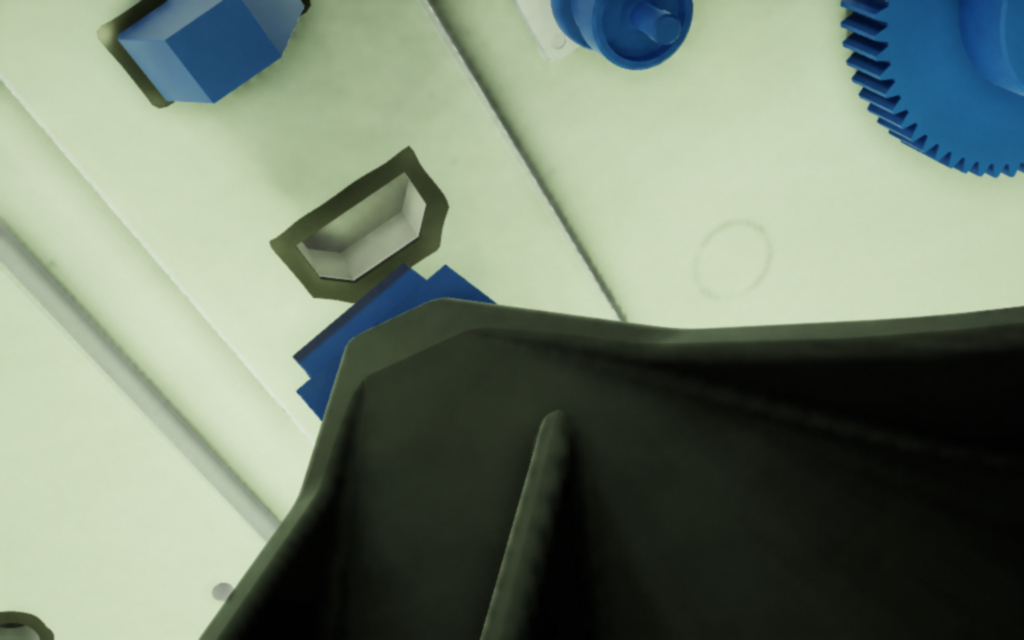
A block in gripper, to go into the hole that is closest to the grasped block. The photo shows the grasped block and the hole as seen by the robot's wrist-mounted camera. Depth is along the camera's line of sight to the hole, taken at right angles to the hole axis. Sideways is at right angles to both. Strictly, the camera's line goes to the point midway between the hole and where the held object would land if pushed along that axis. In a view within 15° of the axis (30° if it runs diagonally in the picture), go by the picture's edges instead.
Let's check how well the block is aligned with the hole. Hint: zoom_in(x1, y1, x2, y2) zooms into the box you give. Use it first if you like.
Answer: zoom_in(100, 20, 500, 420)
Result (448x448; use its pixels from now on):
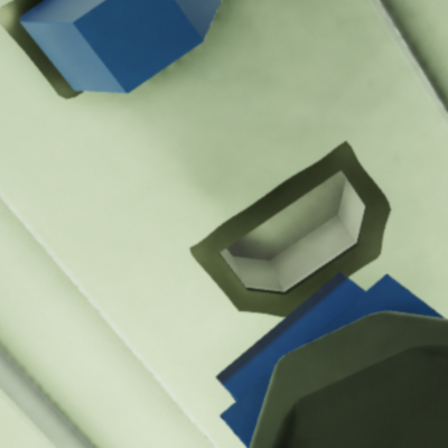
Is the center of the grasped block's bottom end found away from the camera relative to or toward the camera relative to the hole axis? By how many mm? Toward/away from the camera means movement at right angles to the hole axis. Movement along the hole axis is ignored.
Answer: toward, 3.4 mm
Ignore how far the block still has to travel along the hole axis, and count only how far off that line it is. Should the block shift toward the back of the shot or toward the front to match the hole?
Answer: Toward the back
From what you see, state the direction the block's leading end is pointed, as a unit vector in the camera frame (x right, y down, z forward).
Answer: [-0.46, -0.34, 0.82]
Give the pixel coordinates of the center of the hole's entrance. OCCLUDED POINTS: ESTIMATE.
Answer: (301, 241)
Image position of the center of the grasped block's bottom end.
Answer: (299, 349)
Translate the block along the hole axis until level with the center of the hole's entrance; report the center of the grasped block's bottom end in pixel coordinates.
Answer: (248, 239)
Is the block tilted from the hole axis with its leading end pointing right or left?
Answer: left
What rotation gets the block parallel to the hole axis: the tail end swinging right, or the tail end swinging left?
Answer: left
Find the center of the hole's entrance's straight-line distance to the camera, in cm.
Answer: 17.4 cm
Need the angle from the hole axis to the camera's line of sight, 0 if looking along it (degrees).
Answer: 24.5 degrees
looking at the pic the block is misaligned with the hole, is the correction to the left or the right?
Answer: to the right
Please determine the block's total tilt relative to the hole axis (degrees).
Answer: 10.6 degrees
